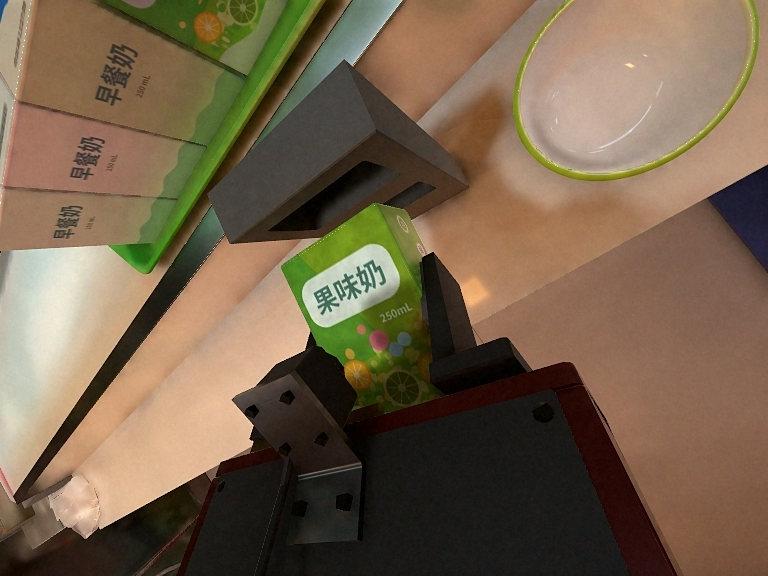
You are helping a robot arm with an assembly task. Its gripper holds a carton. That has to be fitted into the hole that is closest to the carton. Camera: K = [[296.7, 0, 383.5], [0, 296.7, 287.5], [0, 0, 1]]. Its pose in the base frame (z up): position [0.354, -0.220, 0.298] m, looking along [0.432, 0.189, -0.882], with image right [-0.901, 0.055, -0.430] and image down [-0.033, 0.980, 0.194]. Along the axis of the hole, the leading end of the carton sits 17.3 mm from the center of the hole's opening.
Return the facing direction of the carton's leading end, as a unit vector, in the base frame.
[0.44, -0.90, -0.01]

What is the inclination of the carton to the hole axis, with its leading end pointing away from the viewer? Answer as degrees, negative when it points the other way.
+2

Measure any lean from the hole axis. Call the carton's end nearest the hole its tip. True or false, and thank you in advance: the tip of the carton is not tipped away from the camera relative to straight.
False

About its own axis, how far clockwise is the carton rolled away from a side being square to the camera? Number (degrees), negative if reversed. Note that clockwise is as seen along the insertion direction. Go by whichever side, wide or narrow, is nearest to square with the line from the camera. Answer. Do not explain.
-28

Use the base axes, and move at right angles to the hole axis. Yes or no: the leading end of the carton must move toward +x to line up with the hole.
No

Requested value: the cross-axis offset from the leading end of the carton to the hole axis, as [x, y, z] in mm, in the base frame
[-4.8, -2.1, 2.1]

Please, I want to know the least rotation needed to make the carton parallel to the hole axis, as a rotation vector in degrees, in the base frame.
[-1, 0, -2]

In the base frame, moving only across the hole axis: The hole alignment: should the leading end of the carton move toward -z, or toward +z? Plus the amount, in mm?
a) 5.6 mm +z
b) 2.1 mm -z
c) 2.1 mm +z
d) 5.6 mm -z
c

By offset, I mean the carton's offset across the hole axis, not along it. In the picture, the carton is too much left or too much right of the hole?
Too much left

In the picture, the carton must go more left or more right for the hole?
More right

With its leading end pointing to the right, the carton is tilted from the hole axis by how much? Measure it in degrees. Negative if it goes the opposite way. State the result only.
-2

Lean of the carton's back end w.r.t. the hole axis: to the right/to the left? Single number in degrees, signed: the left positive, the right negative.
-2

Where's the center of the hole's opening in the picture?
(335, 202)

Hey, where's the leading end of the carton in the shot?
(343, 236)

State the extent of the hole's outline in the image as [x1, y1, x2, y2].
[265, 159, 402, 232]

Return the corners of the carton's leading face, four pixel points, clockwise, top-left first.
(278, 265), (374, 200), (405, 208), (323, 259)

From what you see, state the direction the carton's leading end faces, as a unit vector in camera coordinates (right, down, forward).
[-0.44, -0.90, 0.03]

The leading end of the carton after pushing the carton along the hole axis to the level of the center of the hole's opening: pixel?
(330, 207)
